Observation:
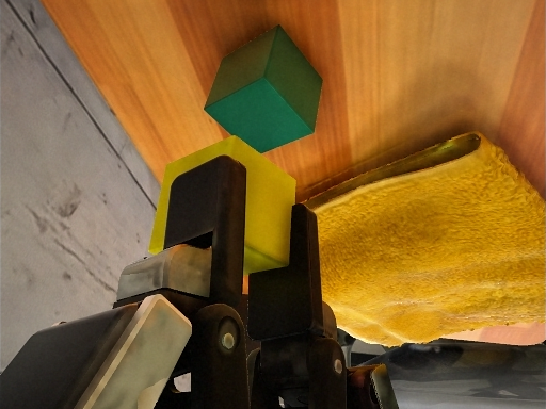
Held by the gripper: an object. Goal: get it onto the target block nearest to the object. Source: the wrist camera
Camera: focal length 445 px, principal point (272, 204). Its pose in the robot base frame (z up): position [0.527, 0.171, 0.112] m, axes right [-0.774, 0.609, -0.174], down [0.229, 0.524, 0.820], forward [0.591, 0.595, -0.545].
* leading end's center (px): (231, 171)
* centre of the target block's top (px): (258, 121)
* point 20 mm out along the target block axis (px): (247, 164)
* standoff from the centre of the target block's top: 28.3 mm
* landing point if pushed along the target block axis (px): (250, 108)
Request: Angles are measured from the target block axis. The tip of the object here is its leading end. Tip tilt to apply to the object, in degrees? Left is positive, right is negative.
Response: -7.4°
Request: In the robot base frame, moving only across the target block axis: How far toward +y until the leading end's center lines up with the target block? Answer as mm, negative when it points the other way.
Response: 6.6
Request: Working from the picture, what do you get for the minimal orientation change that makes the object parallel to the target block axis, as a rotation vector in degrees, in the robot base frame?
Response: [9, 0, 0]
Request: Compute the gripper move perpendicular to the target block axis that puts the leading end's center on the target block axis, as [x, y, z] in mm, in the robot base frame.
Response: [1.6, 6.6, 0.0]
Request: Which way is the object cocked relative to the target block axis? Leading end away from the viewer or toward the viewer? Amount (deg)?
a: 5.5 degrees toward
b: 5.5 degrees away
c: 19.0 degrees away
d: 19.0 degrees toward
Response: a
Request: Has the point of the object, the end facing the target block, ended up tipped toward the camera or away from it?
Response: Toward the camera
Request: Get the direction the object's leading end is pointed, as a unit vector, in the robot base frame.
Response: [0.01, -0.16, -0.99]
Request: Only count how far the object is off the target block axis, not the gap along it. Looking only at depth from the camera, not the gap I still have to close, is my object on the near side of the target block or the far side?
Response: It's on the near side.
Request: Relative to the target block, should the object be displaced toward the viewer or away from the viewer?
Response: Away from the viewer
